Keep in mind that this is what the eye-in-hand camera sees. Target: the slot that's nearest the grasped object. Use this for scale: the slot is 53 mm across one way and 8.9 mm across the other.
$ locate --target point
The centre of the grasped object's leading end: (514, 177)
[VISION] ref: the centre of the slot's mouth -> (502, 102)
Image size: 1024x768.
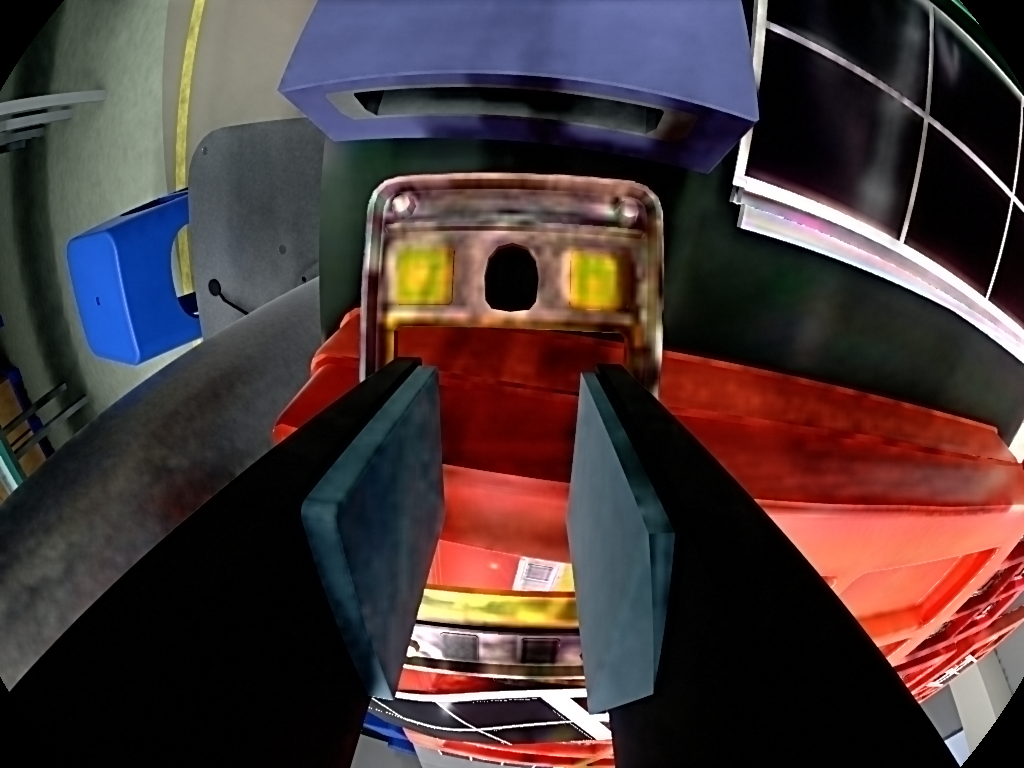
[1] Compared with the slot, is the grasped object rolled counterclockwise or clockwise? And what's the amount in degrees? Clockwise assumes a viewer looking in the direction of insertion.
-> 2.9° clockwise
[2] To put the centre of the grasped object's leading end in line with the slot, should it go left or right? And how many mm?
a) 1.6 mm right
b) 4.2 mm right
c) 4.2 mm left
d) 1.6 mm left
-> c
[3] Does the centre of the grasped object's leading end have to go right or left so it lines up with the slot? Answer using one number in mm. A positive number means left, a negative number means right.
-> 4.2
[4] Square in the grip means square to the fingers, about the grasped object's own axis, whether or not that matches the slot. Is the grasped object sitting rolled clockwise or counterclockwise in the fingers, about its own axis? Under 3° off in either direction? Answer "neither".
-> neither
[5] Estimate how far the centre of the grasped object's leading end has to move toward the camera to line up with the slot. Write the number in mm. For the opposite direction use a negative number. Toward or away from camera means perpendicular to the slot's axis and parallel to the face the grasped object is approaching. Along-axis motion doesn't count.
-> 2.6
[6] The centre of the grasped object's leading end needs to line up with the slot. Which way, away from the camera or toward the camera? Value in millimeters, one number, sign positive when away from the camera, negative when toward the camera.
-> -2.6
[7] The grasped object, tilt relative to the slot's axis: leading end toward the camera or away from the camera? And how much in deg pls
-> 0.7° away
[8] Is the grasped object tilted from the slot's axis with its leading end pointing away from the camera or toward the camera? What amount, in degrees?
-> 0.7° away
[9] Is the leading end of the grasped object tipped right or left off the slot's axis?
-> Left
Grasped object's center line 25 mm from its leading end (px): (509, 324)
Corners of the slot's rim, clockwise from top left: (352, 93), (664, 110), (652, 135), (370, 116)
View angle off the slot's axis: 56.7°
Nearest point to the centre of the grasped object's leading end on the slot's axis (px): (490, 167)
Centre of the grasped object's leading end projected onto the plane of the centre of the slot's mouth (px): (525, 113)
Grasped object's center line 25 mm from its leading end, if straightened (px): (493, 323)
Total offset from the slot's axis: 4.9 mm
